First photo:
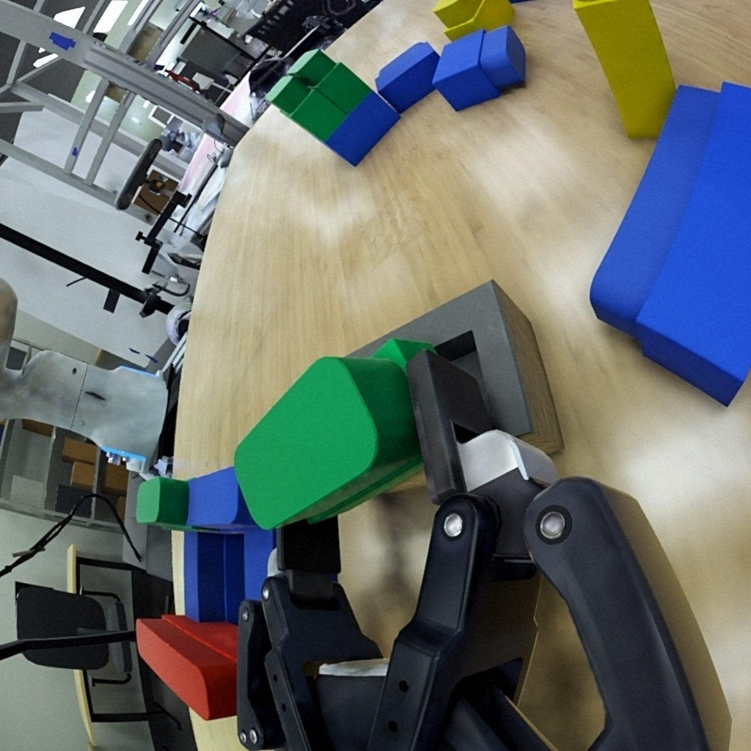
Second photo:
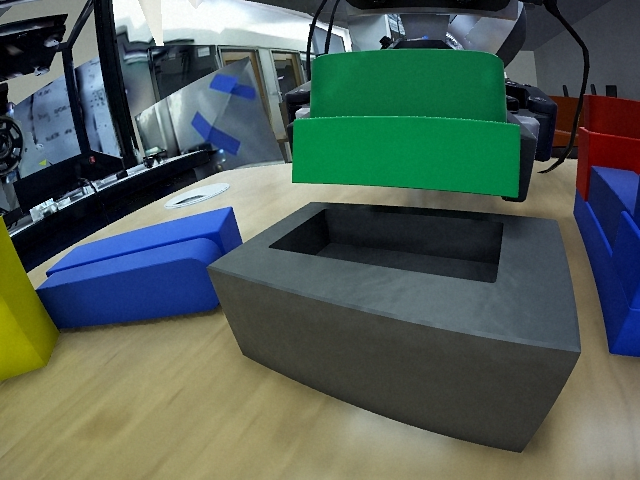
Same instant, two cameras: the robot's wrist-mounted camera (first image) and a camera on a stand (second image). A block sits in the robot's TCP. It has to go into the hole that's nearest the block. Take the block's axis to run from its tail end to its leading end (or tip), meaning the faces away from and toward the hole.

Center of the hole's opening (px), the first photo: (402, 403)
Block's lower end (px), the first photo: (384, 437)
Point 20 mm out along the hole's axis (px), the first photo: (364, 388)
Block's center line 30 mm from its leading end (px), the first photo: (315, 451)
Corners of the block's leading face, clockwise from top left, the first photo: (314, 438), (430, 341), (483, 432), (347, 511)
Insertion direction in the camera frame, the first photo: [0.67, 0.29, 0.69]
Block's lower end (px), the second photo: (405, 187)
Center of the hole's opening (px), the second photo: (386, 235)
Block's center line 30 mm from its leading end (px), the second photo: (407, 93)
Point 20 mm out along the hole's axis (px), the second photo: (379, 166)
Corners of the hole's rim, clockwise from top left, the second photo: (266, 247), (324, 208), (503, 222), (495, 283)
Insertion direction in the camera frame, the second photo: [0.17, 0.89, 0.41]
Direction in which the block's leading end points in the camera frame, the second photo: [-0.03, 0.98, 0.19]
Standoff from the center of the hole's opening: 9.9 mm
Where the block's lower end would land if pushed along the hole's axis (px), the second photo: (408, 217)
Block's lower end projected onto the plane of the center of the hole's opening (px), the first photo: (402, 441)

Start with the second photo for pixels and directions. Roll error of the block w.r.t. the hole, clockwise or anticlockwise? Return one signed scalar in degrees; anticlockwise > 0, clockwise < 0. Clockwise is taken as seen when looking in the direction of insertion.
13.5

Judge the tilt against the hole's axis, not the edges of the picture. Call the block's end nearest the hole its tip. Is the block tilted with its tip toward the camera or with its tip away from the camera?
It's tilted 15.8° with its tip toward the camera.

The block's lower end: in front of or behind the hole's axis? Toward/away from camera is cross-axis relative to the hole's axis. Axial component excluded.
Behind

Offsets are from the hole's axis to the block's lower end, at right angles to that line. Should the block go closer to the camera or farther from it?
Closer

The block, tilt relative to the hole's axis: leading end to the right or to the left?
Left

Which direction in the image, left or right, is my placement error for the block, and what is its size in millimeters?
Right, 6.8 mm

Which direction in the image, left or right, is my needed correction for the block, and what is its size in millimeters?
Left, 6.8 mm

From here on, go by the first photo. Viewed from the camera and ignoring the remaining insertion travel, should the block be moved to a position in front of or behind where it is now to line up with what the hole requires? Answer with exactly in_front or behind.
behind

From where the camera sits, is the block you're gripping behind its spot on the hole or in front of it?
In front
